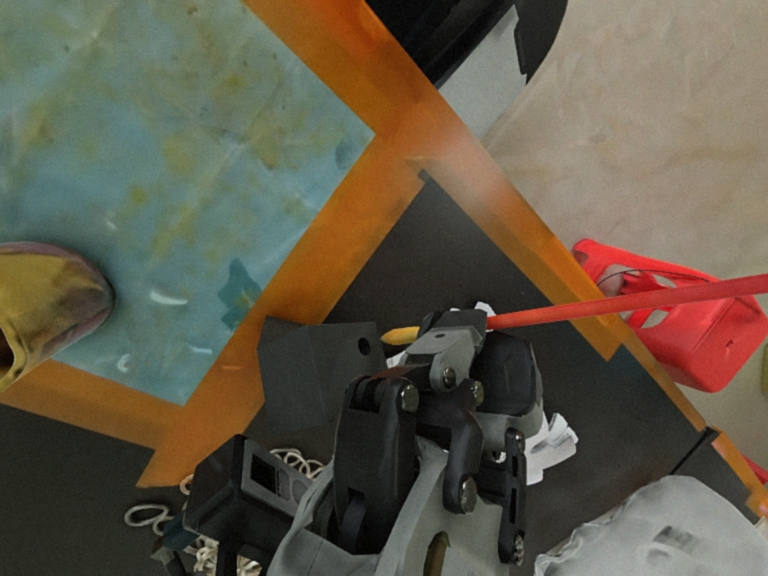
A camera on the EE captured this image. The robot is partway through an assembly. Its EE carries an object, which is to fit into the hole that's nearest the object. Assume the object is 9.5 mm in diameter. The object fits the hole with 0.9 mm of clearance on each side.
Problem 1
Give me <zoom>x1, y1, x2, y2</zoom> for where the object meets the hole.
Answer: <zoom>320, 290, 420, 390</zoom>
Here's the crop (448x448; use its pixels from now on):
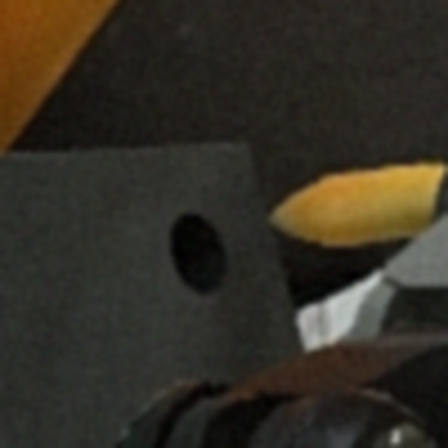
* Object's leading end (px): [269, 220]
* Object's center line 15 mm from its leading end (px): [358, 207]
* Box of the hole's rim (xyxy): [169, 213, 226, 295]
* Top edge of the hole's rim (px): [184, 213]
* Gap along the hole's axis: 5.9 mm
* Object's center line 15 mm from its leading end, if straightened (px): [355, 187]
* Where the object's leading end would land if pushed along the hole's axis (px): [238, 232]

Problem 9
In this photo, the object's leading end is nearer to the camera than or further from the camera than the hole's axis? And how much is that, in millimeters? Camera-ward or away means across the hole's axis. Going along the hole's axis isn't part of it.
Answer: 9.9 mm further

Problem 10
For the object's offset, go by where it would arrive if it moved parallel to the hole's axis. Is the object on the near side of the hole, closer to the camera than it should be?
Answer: No

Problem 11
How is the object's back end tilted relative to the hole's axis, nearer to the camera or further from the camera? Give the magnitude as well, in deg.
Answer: 2.8° nearer

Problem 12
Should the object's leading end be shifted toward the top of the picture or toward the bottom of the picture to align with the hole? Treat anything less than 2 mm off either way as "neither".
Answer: neither

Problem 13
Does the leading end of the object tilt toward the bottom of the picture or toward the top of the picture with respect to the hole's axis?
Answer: Up

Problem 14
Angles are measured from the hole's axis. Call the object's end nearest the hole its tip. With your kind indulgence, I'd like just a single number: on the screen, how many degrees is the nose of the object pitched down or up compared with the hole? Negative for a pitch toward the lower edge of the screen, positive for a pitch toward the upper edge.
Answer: +9.9°
